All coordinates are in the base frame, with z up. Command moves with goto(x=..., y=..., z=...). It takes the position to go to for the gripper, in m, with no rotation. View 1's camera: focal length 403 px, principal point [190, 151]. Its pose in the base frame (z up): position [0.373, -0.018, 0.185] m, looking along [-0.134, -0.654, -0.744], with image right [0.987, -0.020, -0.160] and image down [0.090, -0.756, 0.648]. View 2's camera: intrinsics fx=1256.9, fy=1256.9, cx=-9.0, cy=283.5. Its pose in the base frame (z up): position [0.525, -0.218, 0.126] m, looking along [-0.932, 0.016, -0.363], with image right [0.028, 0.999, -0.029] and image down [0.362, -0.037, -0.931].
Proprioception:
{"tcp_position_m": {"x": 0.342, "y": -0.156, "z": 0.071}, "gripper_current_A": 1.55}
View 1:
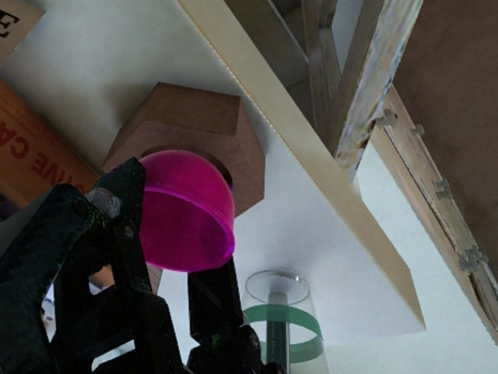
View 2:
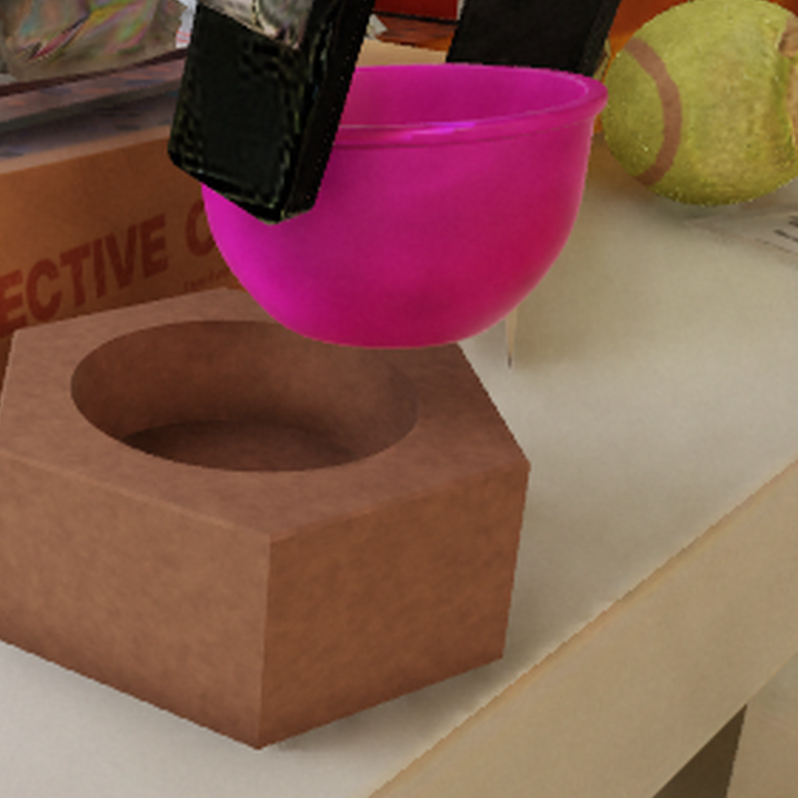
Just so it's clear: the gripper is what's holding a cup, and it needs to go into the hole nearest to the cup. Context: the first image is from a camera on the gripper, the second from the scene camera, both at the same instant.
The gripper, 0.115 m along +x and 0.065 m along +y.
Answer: goto(x=0.457, y=-0.091, z=0.071)
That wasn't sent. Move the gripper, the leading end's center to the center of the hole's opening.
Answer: goto(x=0.337, y=-0.177, z=0.057)
